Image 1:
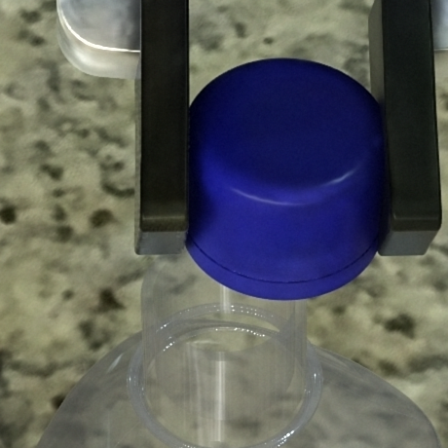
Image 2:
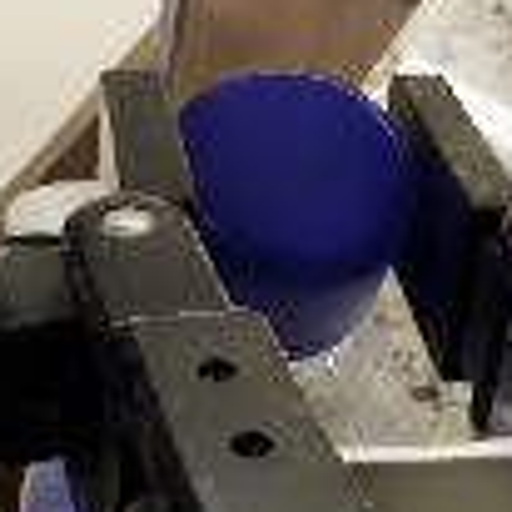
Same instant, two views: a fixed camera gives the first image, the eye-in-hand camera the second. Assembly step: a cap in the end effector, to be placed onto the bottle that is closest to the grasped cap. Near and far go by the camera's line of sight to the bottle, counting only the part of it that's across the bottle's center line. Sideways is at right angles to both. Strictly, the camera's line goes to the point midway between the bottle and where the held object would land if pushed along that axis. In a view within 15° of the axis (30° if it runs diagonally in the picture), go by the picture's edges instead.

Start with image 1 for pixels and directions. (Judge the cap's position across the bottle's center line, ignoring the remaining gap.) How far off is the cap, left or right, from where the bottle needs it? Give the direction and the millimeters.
8.4 mm right
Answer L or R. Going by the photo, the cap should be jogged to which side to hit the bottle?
L
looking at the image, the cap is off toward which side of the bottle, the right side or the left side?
the right side
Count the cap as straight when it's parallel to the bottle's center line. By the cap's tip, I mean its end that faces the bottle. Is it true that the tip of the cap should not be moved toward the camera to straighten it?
Yes
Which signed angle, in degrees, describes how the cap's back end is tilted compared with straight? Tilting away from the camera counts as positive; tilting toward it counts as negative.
+2°
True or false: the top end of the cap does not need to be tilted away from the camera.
True
